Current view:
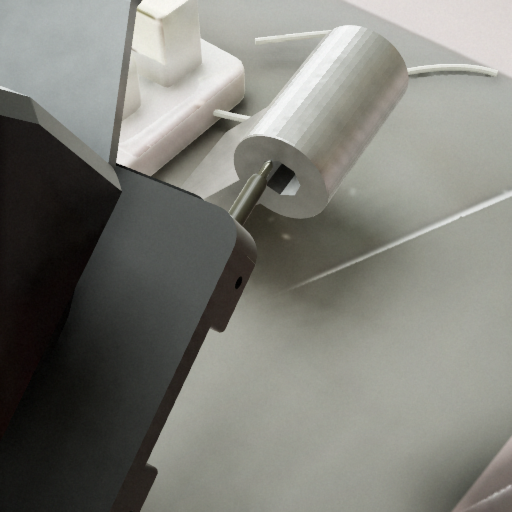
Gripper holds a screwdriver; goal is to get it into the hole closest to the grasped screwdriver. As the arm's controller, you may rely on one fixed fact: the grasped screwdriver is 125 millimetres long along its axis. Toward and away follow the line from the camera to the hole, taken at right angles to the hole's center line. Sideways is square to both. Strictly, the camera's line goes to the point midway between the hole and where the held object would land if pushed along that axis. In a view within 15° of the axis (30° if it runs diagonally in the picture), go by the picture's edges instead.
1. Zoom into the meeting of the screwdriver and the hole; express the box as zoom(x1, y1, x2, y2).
zoom(170, 80, 350, 260)
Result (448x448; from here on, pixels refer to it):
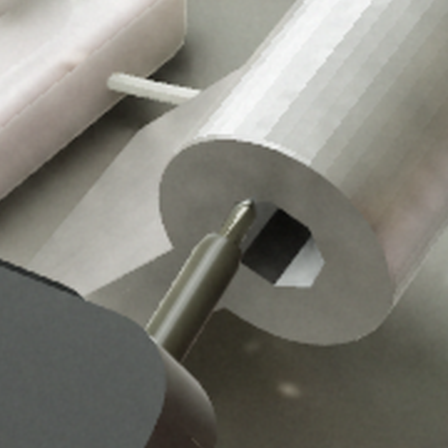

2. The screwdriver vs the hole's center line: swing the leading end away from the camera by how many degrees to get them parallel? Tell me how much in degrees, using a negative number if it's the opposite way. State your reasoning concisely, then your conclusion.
Leading end at x=257, y=193
20 mm back along its center line: x=174, y=327
If it were straight, that would be at x=172, y=303
The difference has a component of 21.5 px away from the camera
At about 5.16 px/mm, that's 21.5 / 5.16 = 4.2 mm
Its tail end leans asin(4.2 / 20) = 12° that way, so its leading end points toward the camera
Answer: 12

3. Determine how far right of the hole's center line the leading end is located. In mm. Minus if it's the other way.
-5.1

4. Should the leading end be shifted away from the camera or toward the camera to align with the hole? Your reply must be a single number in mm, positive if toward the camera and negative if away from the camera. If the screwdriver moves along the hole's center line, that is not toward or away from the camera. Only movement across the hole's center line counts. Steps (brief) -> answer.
Leading end at x=257, y=193, hole at x=272, y=244
Gap along the axis ≈ 0.3 mm
Pushed straight in, it lands at x=258, y=191
Its miss has a component of 33.1 px toward the camera
Scale that way ≈ 5.3 px/mm
Offset = 33.1 / 5.3 = 6.2 mm
Answer: -6.2
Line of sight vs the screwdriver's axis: 63 degrees
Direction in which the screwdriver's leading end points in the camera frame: [0.48, -0.80, 0.37]
